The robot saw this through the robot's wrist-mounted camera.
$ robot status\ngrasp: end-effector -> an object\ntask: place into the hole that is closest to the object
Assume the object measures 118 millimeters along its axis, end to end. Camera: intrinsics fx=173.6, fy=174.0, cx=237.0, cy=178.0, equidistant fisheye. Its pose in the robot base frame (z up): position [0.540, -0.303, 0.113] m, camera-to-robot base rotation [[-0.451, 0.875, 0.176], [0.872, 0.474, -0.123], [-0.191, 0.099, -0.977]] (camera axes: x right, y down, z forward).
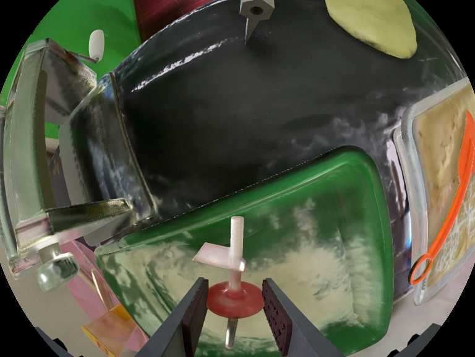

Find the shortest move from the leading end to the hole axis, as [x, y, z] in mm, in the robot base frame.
[-2.4, 5.3, -0.8]
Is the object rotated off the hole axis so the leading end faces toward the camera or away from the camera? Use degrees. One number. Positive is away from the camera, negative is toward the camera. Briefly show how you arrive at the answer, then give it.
Leading end at (237, 217)
50 mm back along its center line: (233, 291)
If it were straight, that would be at (233, 290)
The difference has a component of 1.2 px toward the camera
At about 1.04 px/mm, that's 1.2 / 1.04 = 1.2 mm
Its back end leans asin(1.2 / 50) = 1° that way, so its leading end points away from the camera
Answer: 1
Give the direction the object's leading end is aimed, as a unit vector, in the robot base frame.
[-0.91, -0.42, -0.02]
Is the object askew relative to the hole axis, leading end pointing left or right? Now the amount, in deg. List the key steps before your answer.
Leading end at (237, 217)
50 mm back along its center line: (233, 291)
If it were straight, that would be at (233, 290)
The difference has a component of 0.2 px right
At about 1.61 px/mm, that's 0.2 / 1.61 = 0.1 mm
Its back end leans asin(0.1 / 50) = 0° that way
Answer: 0°
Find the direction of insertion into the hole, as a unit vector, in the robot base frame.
[-0.91, -0.41, 0.00]
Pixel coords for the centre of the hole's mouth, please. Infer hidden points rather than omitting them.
(256, 10)
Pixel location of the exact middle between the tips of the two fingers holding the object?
(234, 293)
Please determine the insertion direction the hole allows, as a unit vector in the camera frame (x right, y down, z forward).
[0.05, -0.99, -0.11]
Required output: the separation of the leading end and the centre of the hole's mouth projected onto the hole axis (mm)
127.0
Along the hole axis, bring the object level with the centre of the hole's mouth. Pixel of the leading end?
(247, 10)
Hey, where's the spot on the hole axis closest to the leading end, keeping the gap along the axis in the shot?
(249, 218)
